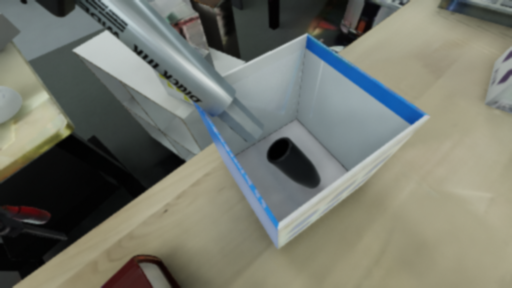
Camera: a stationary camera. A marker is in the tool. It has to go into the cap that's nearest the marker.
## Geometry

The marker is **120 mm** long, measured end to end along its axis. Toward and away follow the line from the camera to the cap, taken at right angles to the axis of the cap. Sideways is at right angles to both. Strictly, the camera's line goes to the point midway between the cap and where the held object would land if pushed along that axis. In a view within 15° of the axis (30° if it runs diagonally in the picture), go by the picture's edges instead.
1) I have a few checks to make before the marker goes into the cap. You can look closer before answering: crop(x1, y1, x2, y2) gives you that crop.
crop(180, 50, 320, 190)
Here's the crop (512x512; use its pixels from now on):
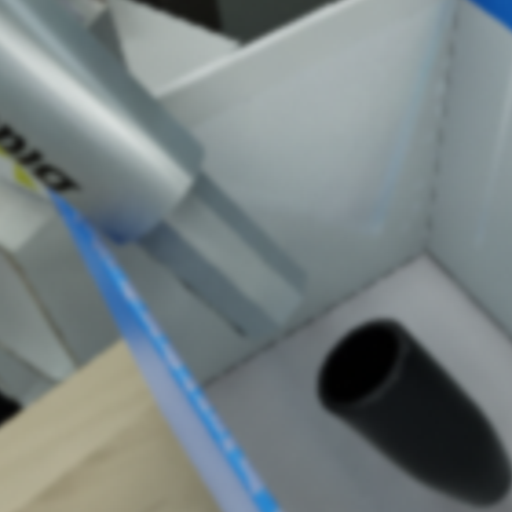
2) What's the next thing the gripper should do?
Shift the marker 2.8 mm toward the top of the picture and 1.3 mm nearer to the camera. Then guide it straight in.
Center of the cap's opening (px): (360,364)
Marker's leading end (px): (272,303)
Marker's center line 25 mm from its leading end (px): (172,212)
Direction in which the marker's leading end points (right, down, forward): [0.64, 0.56, 0.52]
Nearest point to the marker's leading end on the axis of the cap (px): (285,294)
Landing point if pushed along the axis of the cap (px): (347,371)
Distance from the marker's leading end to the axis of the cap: 3.1 mm
